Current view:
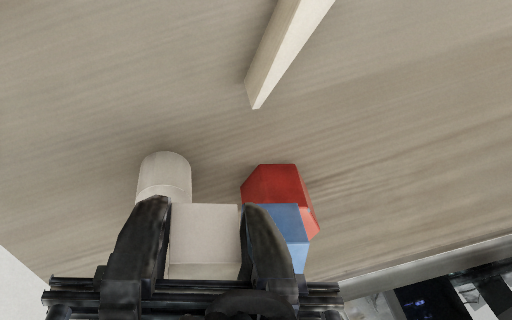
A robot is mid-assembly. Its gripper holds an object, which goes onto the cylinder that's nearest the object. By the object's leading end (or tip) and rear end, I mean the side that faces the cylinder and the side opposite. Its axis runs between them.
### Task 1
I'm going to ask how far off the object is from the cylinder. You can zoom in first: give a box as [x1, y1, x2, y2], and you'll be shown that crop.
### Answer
[80, 120, 280, 320]
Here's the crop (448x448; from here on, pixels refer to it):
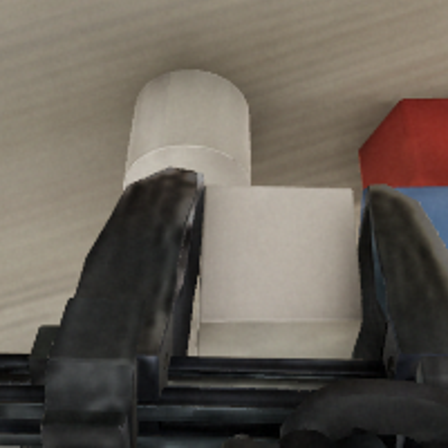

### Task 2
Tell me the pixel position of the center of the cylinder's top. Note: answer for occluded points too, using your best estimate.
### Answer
(188, 190)

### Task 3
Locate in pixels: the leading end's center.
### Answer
(267, 270)

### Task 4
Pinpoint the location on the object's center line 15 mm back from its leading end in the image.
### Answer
(267, 333)

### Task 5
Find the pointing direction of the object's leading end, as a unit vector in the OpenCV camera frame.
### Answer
[-0.10, -0.74, 0.67]

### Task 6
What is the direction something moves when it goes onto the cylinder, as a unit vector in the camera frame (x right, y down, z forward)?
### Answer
[-0.13, -0.61, 0.78]

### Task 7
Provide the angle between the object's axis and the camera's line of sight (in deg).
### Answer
59°

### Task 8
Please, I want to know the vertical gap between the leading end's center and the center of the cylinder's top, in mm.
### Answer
28.2 mm

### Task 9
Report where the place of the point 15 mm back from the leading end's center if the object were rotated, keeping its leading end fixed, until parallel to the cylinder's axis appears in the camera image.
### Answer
(268, 326)

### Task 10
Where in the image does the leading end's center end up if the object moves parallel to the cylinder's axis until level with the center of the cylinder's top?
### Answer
(264, 181)

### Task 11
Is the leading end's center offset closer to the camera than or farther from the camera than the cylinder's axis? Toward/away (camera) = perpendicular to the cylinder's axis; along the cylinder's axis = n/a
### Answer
Closer

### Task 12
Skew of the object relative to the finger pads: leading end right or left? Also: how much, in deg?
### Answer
Left, 4°

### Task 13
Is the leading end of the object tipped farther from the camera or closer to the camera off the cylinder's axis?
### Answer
Closer

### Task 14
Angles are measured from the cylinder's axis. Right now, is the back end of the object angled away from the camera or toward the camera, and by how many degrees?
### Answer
Away from the camera, 10 degrees

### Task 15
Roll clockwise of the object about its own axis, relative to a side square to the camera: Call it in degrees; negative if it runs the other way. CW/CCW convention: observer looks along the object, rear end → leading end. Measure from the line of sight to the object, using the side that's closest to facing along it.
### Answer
5

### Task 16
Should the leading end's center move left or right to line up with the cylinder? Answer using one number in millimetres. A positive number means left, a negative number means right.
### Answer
18.3

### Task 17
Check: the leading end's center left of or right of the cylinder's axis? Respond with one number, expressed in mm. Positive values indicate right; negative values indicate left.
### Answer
18.3
